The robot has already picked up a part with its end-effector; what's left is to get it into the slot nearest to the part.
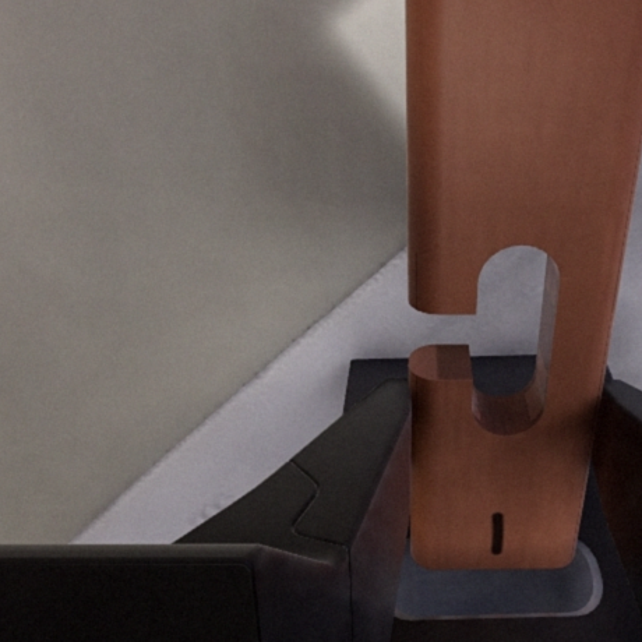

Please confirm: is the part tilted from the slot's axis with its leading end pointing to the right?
No

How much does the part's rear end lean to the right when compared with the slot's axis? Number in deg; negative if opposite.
2

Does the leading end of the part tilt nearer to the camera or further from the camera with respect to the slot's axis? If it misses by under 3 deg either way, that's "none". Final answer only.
none

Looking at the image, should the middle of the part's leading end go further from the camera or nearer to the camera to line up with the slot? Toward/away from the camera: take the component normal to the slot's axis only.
Nearer

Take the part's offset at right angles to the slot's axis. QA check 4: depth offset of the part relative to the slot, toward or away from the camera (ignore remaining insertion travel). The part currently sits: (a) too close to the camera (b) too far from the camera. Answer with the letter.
b
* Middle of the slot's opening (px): (489, 574)
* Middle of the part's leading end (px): (492, 547)
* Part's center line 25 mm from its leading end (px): (500, 436)
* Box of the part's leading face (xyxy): [411, 526, 574, 570]
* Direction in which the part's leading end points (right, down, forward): [-0.01, 0.86, 0.51]
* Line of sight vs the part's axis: 42 deg

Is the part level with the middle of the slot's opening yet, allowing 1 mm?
Yes
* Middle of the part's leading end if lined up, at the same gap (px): (489, 570)
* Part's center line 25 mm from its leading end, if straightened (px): (496, 437)
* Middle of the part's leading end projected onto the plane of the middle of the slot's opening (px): (492, 551)
